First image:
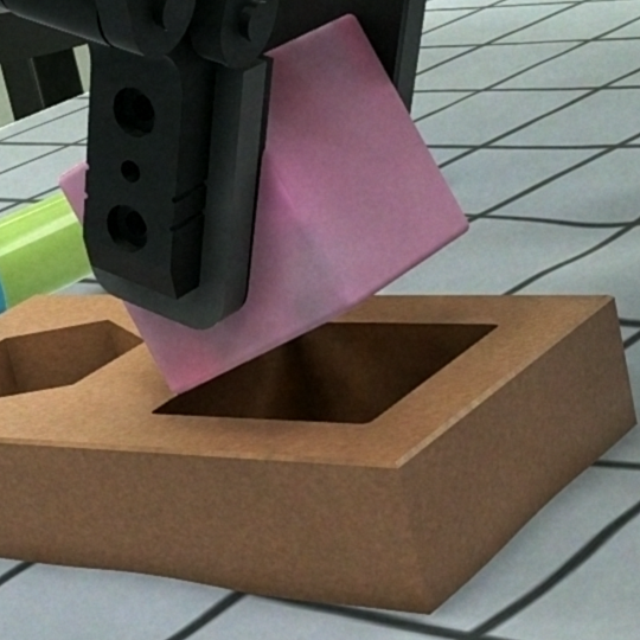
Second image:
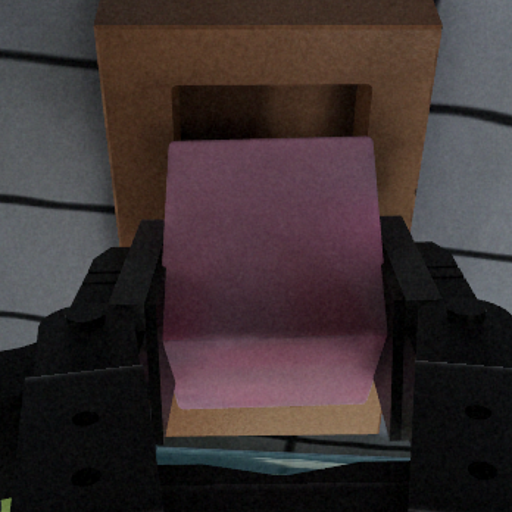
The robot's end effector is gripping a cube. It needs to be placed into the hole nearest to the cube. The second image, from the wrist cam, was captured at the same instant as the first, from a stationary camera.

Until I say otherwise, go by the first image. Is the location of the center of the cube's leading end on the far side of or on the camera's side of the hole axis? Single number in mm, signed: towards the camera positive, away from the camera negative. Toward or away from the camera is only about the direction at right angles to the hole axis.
1
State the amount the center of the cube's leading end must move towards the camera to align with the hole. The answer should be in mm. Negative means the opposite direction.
-1
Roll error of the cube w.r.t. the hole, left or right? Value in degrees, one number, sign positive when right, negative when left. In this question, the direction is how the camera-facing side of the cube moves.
2.0
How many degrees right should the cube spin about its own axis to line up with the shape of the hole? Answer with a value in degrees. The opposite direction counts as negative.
-2.0
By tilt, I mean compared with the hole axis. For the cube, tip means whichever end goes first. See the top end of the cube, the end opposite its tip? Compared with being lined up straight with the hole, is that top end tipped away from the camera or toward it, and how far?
Away from the camera, 13.4 degrees.
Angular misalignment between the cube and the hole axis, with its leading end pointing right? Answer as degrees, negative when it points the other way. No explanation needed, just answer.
16.7
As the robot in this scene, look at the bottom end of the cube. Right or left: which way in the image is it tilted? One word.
right
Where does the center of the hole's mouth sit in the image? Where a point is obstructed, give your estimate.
(326, 368)
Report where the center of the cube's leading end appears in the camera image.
(324, 312)
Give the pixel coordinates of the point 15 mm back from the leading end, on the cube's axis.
(271, 218)
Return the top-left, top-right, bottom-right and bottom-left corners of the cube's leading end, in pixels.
(171, 399), (300, 314), (476, 226), (352, 310)
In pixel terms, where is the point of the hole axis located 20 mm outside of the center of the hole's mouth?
(296, 233)
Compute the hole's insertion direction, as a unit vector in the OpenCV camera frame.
[0.22, 0.94, 0.27]
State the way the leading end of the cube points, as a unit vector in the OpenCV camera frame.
[0.49, 0.87, 0.03]
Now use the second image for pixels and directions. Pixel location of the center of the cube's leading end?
(270, 189)
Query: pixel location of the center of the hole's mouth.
(269, 168)
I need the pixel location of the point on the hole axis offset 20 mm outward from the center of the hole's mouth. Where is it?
(273, 240)
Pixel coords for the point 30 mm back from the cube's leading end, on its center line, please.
(275, 350)
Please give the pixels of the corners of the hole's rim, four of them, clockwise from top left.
(169, 84), (373, 84), (356, 241), (179, 242)
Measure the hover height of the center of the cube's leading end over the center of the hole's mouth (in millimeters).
8 mm
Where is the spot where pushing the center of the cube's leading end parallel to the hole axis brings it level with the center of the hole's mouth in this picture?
(269, 161)
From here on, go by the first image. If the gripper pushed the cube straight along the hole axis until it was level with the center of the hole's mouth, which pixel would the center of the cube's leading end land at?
(336, 368)
